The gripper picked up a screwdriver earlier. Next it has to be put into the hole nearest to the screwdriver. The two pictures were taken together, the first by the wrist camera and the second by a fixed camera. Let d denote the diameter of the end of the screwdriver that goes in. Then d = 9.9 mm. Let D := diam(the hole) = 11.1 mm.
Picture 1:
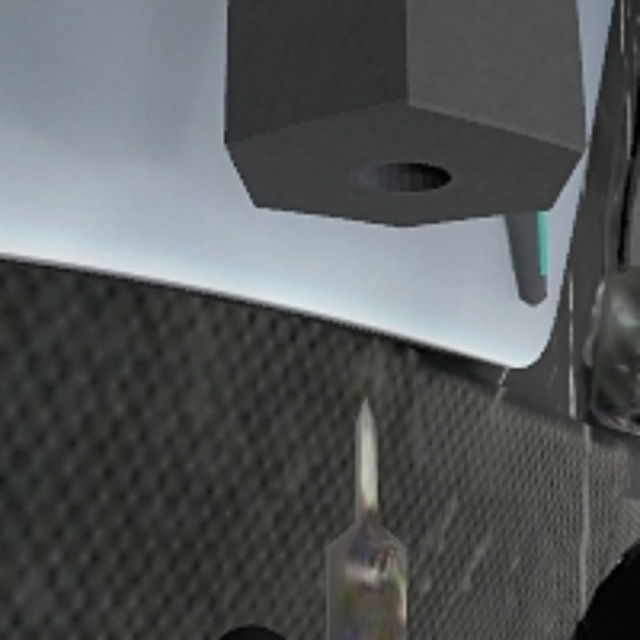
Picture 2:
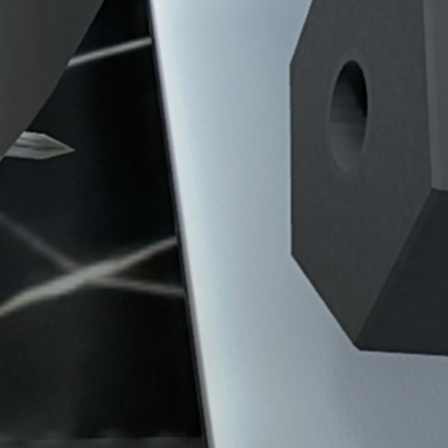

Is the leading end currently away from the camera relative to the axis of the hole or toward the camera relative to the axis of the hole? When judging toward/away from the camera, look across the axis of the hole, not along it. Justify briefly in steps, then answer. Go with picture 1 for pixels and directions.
Picture 1: leading end at (365, 396), hole at (405, 177)
Picture 2: leading end at (74, 150), hole at (347, 115)
Let g be the gap along the axis, d the offset away from picture 1's camera, and s the offset to the right in picture 1
s ≈ -4.9 mm
In picture 1 it looks 26.9 mm out along the axis: 0.94 g + 0.33 d + 0.01 s = 26.9
In picture 2 it looks 5.9 mm across the axis (down is positive): 0.96 d - 0.28 s = 5.9
Solving: g = 27.0 mm, d = 4.7 mm
Answer: away

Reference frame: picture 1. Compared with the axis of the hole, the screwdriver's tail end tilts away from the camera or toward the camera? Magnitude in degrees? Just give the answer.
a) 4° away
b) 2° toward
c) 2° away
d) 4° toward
b
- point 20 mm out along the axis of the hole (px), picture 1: (406, 335)
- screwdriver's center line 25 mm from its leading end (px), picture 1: (366, 597)
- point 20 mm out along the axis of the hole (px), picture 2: (152, 97)
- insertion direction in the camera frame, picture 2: [0.99, 0.10, 0.12]
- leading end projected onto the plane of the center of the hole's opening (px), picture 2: (332, 171)
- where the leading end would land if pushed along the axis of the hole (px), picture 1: (364, 190)

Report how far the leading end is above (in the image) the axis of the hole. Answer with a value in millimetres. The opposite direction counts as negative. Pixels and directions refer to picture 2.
-5.8

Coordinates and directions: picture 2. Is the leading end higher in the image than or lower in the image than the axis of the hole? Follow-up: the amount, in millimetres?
lower, 5.8 mm
